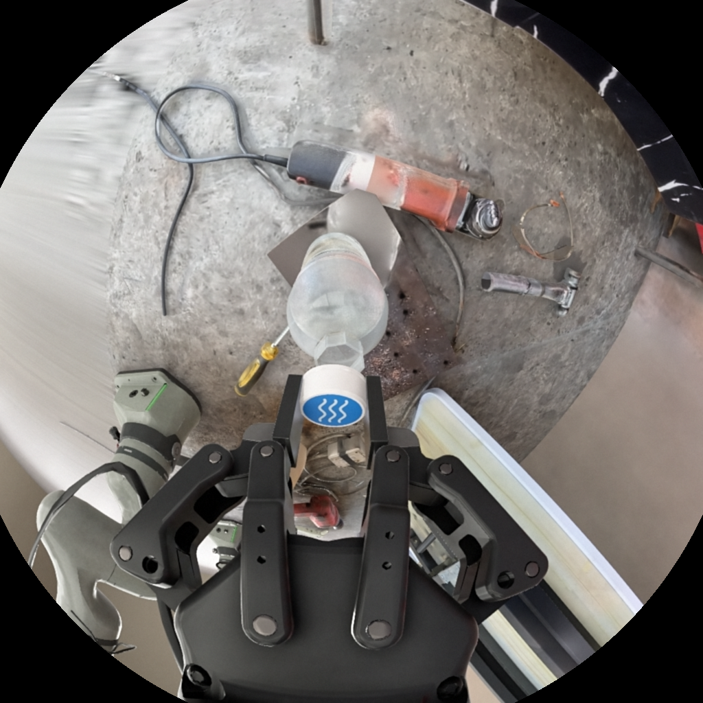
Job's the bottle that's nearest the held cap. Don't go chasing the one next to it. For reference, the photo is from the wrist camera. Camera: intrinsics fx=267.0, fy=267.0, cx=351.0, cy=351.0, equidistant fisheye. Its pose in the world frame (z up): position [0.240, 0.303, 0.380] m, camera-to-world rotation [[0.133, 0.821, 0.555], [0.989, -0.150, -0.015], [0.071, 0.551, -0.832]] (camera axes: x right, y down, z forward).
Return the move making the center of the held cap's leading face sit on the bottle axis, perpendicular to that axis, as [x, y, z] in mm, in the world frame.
[-3.6, 3.7, 0.0]

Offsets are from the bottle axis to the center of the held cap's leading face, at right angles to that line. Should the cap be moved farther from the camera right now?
No

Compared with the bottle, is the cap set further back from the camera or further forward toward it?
Further back

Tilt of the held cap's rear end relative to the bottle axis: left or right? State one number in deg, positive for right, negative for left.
-4

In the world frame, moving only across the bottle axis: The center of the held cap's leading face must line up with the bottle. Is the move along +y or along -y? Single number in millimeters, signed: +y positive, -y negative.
3.7

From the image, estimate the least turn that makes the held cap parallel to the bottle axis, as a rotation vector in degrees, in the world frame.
[-6, -11, 0]

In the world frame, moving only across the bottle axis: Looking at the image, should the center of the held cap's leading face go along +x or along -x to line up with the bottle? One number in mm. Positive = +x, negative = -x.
-3.6

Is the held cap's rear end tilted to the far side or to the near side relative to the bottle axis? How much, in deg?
far side, 11 degrees

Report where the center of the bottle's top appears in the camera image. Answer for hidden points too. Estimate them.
(339, 363)

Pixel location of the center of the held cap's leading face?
(334, 386)

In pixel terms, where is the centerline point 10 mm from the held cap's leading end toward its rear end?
(333, 404)

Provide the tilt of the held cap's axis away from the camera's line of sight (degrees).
53 degrees

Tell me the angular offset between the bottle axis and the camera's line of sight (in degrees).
36 degrees

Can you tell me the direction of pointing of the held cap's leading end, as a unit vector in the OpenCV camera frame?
[0.01, -0.70, 0.71]

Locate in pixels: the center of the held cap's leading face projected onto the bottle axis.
(340, 379)

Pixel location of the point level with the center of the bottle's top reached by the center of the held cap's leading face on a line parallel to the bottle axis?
(333, 370)

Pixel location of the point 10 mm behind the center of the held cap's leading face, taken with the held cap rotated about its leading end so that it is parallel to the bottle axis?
(334, 401)
